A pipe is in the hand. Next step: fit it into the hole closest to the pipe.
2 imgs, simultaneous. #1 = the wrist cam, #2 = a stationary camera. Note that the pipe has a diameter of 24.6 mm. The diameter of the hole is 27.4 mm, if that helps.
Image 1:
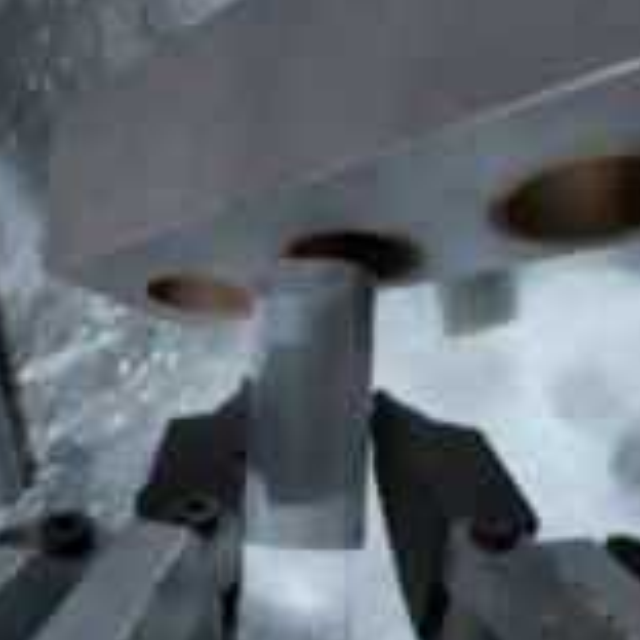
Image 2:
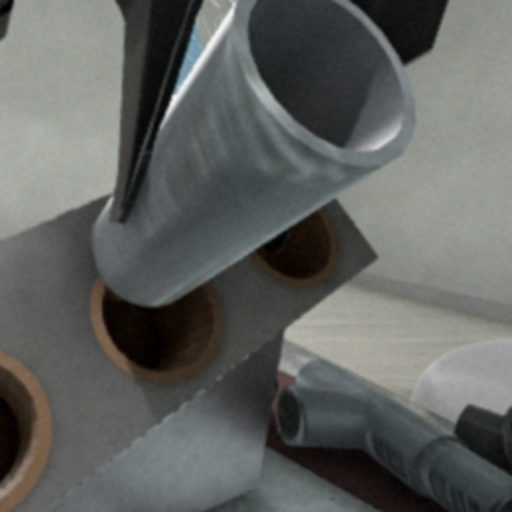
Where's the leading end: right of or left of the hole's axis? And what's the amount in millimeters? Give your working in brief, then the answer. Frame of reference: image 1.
Leading end at (315, 281), hole at (348, 260)
Gap along the axis ≈ 8.9 mm
Pushed straight in, it lands at (318, 238)
Its miss has a component of 31.9 px left
Scale that way ≈ 4.75 px/mm
Offset = 31.9 / 4.75 = 6.7 mm
Answer: 6.7 mm left
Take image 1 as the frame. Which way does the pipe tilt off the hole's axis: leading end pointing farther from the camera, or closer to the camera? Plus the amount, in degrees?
3° closer
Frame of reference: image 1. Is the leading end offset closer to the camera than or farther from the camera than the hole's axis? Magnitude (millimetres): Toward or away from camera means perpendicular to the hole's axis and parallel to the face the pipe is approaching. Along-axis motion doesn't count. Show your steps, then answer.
Image 1: leading end at (315, 281), hole at (348, 260)
Image 2: leading end at (145, 251), hole at (159, 311)
Let g be the gap along the axis, d the offset away from image 1's camera, and s the offset to the right in image 1
s ≈ -6.7 mm
In image 1 it looks 4.2 mm out along the axis: 0.92 g + 0.39 d + 0.01 s = 4.2
In image 2 it looks 5.7 mm out along the axis: 0.49 g - 0.57 d + 0.66 s = 5.7
Solving: g = 8.9 mm, d = -10.1 mm
Answer: 10.1 mm closer
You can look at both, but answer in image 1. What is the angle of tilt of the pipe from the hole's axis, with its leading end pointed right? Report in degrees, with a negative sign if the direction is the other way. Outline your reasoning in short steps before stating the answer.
Leading end at (315, 281)
50 mm back along its center line: (304, 527)
If it were straight, that would be at (298, 527)
The difference has a component of 5.7 px right
At about 4.99 px/mm, that's 5.7 / 4.99 = 1.1 mm
Its tail end leans asin(1.1 / 50) = 1° that way, so its leading end points left
Answer: -1
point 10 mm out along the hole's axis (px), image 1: (346, 304)
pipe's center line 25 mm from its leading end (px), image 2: (203, 193)
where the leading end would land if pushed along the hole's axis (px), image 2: (131, 267)
